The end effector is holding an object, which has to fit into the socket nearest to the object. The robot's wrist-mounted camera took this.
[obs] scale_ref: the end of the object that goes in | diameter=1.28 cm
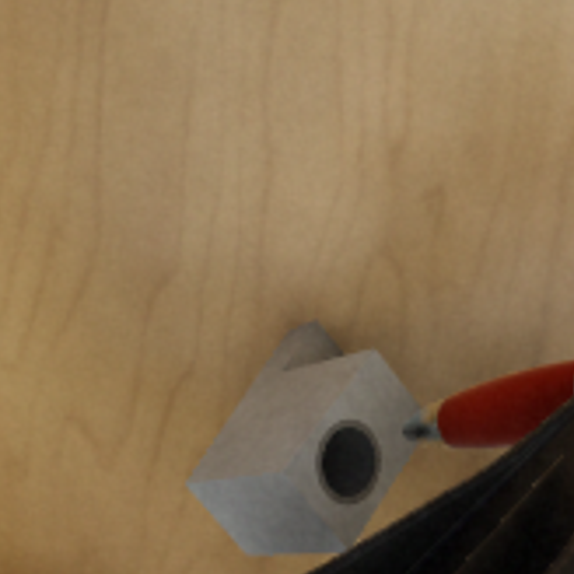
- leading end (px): [408, 431]
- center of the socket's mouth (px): [349, 461]
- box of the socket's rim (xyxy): [322, 426, 375, 497]
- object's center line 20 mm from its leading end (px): [471, 418]
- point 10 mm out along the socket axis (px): [378, 457]
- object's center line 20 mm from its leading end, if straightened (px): [471, 421]
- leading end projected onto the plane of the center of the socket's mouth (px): [382, 435]

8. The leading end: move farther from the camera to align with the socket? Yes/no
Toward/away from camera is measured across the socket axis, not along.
no

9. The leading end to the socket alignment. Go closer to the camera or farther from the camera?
closer

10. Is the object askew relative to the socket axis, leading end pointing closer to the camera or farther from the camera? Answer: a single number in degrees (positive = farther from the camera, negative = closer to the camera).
0

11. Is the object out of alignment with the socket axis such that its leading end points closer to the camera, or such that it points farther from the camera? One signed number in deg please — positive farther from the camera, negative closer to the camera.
0
